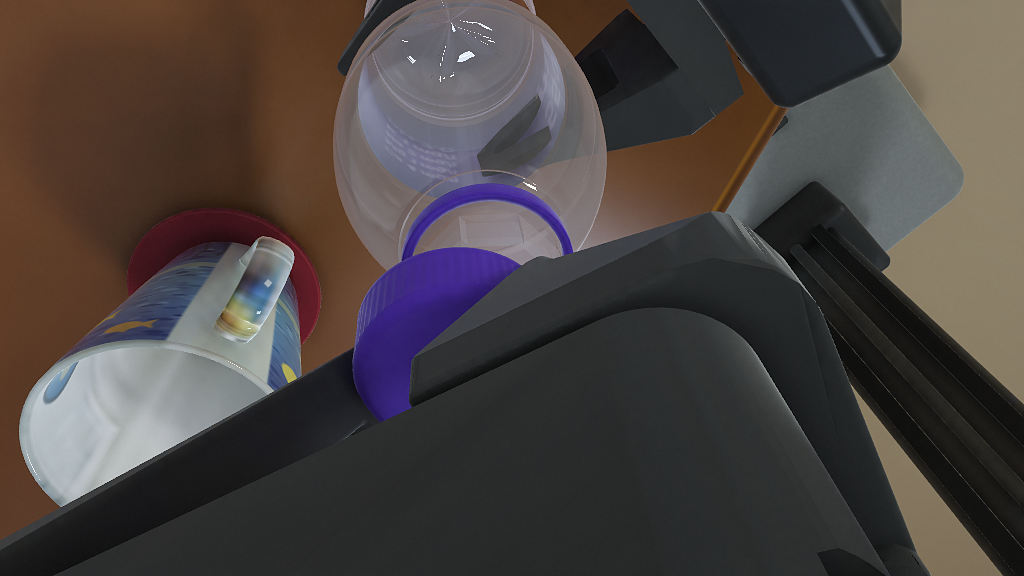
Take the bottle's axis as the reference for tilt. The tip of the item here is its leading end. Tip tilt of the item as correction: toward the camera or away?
As correction, the tip should be tilted 7° away from the camera.
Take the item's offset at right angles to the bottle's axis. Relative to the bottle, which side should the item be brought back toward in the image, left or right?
Right
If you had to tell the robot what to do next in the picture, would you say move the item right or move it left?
I'd say move it right.
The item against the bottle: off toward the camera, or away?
away
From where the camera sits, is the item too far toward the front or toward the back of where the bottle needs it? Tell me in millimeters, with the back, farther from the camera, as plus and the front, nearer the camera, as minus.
+1 mm
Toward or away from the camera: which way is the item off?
Away from the camera
